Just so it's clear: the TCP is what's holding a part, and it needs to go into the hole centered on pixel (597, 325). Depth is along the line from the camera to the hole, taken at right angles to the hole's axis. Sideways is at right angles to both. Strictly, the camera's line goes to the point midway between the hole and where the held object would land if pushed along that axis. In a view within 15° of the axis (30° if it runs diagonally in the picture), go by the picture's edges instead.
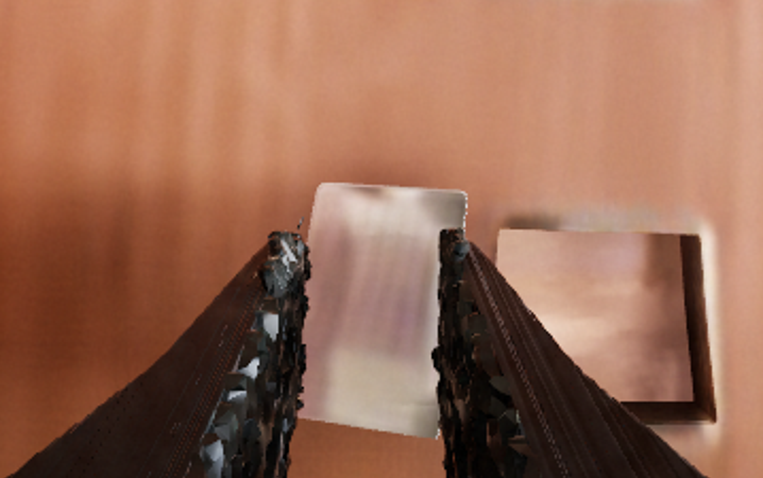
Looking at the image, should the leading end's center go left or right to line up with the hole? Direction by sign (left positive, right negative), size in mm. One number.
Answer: -28.9

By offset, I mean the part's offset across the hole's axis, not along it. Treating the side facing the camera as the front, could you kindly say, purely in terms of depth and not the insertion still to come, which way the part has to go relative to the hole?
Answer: Toward the back

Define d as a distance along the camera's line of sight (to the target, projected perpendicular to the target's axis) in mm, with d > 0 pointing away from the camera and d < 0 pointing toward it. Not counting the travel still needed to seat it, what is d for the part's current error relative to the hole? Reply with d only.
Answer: -22.1

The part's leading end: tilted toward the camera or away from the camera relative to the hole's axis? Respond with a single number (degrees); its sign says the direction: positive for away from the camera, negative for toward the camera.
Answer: +1

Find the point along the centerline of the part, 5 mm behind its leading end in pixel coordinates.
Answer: (373, 303)

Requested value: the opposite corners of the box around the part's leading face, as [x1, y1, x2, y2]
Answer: [282, 170, 463, 423]

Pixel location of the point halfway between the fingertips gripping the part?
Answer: (371, 270)

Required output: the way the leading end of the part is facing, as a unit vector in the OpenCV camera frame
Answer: [-0.01, 0.09, 1.00]

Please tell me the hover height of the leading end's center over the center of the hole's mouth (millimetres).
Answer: 12.2 mm

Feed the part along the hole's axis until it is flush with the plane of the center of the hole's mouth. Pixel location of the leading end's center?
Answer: (376, 277)
